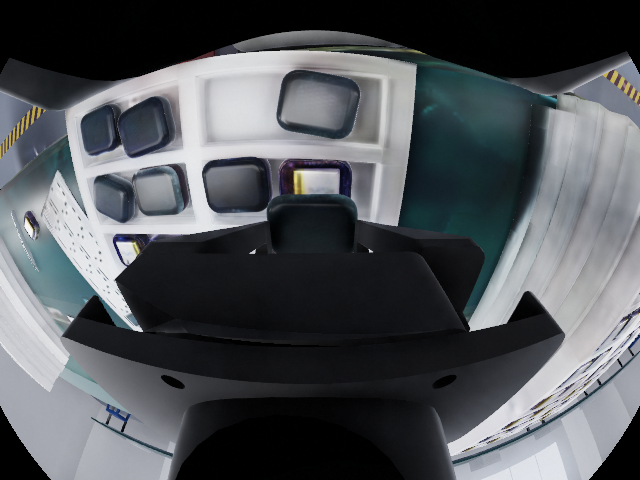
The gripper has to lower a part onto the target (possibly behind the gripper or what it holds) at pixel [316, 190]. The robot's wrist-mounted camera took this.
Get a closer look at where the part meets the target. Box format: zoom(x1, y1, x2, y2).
zoom(220, 130, 370, 280)
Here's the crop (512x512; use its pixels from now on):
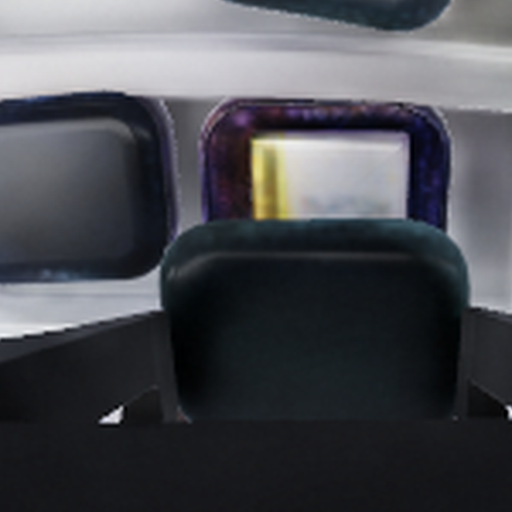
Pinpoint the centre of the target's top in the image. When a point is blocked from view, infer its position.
x=328, y=205
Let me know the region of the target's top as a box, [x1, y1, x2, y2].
[248, 135, 410, 272]
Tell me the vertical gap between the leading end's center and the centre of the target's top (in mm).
36.0 mm
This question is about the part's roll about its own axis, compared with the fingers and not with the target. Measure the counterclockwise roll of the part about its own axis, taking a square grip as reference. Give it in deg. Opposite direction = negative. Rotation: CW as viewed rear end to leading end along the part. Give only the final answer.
+1.3
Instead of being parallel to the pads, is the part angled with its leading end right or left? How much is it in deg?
Unclear from this view: somewhere between 20.0° left and 10.0° right. A closer look or another angle would help.
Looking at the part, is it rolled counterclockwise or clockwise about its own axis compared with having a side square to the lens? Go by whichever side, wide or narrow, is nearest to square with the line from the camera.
Counterclockwise
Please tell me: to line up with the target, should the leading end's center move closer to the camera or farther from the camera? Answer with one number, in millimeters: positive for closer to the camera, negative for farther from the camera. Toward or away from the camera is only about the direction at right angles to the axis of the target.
+8.5
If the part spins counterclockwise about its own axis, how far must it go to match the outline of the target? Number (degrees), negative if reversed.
-2.0
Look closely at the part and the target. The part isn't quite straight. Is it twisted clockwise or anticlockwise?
anticlockwise
